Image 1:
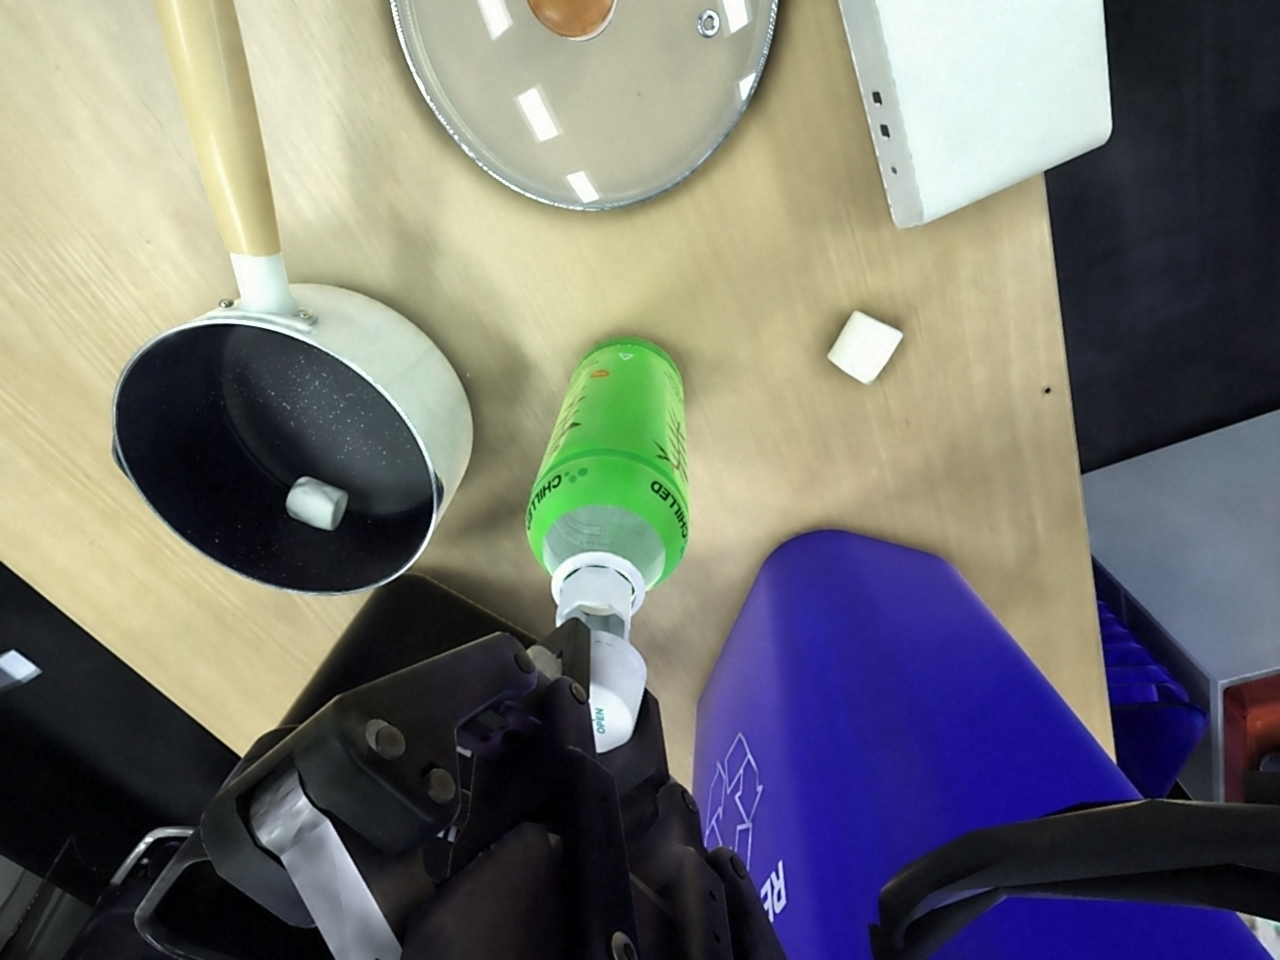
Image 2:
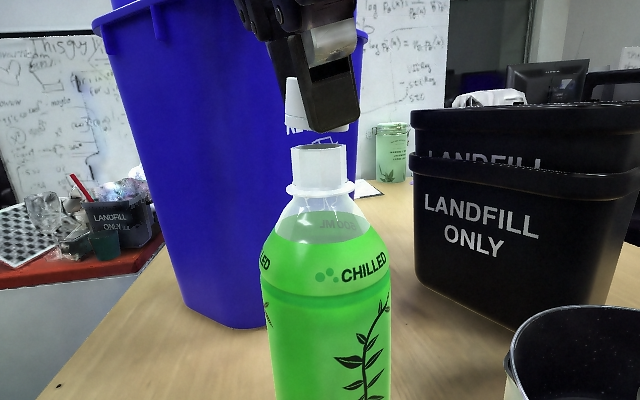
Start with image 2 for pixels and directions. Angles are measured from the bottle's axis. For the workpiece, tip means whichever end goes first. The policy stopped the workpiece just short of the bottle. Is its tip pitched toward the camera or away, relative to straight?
Its tip is pitched away from the camera.

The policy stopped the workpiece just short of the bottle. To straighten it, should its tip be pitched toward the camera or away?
Its tip should be pitched toward the camera.

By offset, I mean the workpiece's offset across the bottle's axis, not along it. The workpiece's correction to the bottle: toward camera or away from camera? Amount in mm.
Toward camera, 8.2 mm.

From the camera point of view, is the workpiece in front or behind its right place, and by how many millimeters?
Behind, 8.2 mm

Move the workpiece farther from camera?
No

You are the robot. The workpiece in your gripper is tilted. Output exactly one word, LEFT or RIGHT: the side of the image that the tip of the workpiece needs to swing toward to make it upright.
RIGHT

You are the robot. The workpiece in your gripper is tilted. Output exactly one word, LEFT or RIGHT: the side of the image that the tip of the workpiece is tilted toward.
LEFT

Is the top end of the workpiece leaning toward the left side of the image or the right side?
Right side
